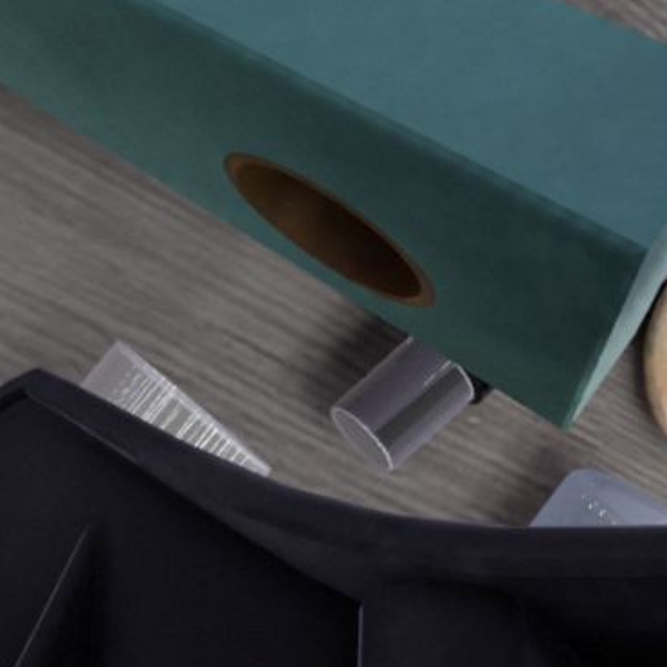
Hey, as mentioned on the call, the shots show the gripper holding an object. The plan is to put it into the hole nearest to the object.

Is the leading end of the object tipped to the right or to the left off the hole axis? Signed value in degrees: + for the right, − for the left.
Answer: +3
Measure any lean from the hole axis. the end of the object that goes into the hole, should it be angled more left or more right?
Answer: left
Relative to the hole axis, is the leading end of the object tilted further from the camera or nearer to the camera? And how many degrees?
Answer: 4° nearer
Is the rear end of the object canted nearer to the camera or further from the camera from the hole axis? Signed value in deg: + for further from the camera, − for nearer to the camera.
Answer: +4
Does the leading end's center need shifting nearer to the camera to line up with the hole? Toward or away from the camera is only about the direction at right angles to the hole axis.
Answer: yes
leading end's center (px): (193, 402)
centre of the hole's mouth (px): (324, 231)
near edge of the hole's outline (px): (343, 207)
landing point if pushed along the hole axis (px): (320, 232)
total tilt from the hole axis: 4°
